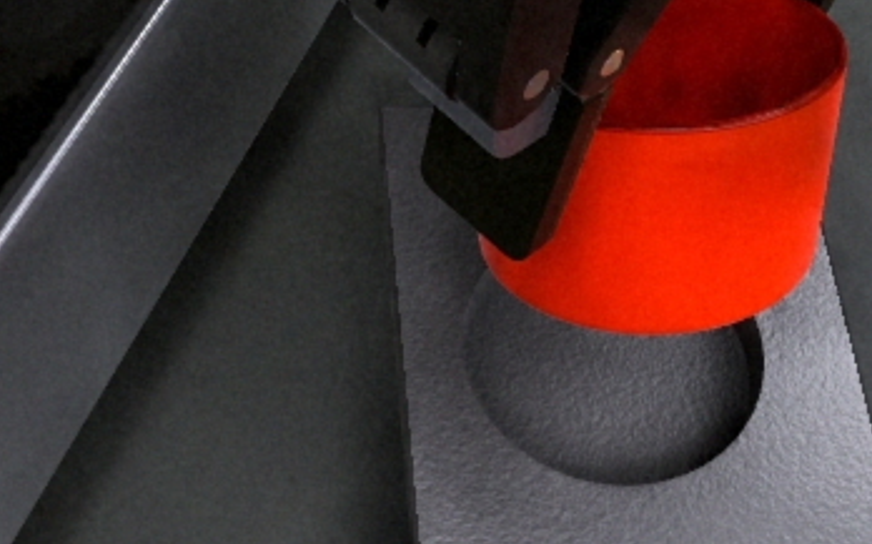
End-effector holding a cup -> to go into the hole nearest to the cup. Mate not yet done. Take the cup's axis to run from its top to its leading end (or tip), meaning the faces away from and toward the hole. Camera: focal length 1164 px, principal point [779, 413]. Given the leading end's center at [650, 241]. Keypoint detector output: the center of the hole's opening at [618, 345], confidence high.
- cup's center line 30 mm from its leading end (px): [649, 88]
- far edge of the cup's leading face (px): [689, 163]
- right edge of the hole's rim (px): [761, 389]
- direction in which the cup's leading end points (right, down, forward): [-0.07, 0.75, 0.66]
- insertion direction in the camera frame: [-0.27, 0.43, 0.86]
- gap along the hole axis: 39 mm
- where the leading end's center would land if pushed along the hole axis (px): [619, 342]
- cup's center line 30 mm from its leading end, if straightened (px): [682, 138]
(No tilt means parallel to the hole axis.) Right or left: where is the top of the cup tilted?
left
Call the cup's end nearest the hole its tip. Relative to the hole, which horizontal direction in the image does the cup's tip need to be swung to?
Left
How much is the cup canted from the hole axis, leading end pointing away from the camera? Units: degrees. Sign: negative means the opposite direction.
-21
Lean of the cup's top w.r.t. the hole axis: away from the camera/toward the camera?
away
